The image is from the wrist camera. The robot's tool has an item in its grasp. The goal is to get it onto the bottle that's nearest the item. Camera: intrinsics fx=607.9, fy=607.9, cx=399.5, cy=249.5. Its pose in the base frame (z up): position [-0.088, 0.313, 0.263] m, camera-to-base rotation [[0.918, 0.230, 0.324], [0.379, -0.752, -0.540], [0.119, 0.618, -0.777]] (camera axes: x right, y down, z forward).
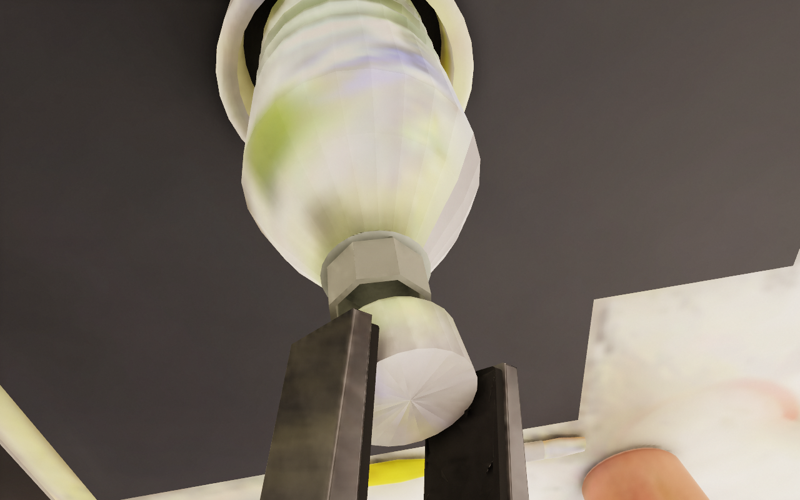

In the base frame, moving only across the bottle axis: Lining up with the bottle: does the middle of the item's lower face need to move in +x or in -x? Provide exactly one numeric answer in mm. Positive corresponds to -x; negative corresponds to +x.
3
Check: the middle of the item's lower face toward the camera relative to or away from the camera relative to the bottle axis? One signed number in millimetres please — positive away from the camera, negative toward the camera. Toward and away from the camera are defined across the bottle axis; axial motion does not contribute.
5
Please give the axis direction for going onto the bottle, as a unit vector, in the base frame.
[0.00, 0.00, -1.00]
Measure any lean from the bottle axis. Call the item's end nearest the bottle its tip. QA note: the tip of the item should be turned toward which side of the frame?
Right
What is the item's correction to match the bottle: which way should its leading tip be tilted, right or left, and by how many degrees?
Right, 8 degrees
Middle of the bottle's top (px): (380, 315)
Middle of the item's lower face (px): (390, 342)
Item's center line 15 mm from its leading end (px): (408, 394)
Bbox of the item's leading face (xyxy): [326, 292, 450, 387]
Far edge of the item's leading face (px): (396, 384)
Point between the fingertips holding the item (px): (405, 360)
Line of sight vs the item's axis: 47 degrees
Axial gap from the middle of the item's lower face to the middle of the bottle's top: 4 mm
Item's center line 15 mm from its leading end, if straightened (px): (398, 398)
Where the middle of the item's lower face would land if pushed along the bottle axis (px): (388, 329)
